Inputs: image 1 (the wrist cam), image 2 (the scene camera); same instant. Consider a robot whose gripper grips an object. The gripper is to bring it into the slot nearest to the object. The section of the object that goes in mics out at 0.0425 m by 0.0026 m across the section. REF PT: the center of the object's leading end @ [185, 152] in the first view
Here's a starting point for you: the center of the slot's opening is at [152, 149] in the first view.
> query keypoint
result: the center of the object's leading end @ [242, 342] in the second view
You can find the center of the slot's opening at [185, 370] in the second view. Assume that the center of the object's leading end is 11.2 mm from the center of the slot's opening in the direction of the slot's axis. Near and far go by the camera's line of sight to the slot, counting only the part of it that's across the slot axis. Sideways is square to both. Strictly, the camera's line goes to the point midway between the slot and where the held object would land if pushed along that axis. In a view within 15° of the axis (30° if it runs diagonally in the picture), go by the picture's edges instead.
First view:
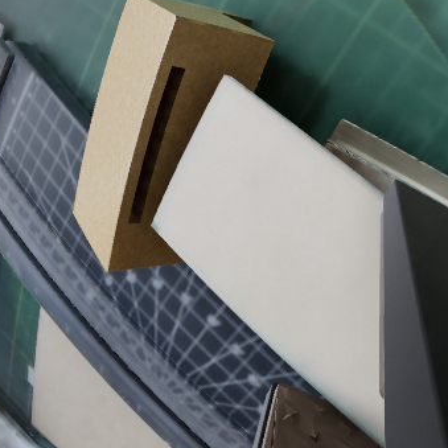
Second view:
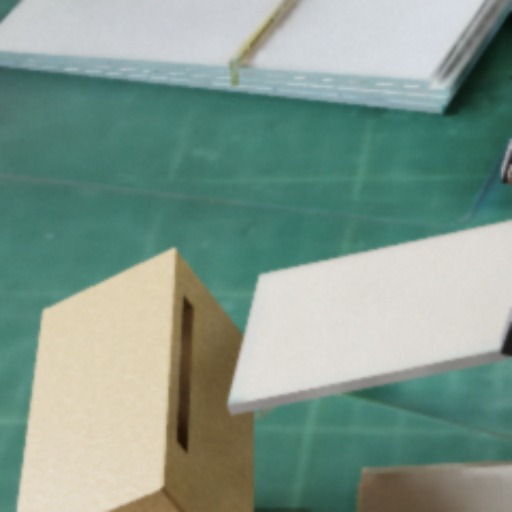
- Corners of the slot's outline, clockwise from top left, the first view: [171, 65], [185, 68], [140, 222], [127, 223]
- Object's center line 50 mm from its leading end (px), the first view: [334, 286]
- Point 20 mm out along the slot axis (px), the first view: [187, 187]
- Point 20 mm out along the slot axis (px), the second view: [275, 330]
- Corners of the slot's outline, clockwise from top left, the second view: [183, 293], [193, 307], [187, 454], [176, 440]
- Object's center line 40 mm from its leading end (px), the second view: [448, 299]
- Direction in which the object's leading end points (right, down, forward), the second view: [-0.86, 0.22, 0.46]
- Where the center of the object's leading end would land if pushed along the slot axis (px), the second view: [193, 364]
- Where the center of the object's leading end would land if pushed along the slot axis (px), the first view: [166, 133]

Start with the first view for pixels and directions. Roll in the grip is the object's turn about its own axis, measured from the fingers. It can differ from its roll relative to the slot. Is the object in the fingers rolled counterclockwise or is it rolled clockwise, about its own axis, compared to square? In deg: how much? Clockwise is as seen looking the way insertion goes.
Clockwise, 4°

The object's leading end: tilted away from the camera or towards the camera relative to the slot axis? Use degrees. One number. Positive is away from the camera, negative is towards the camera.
-12
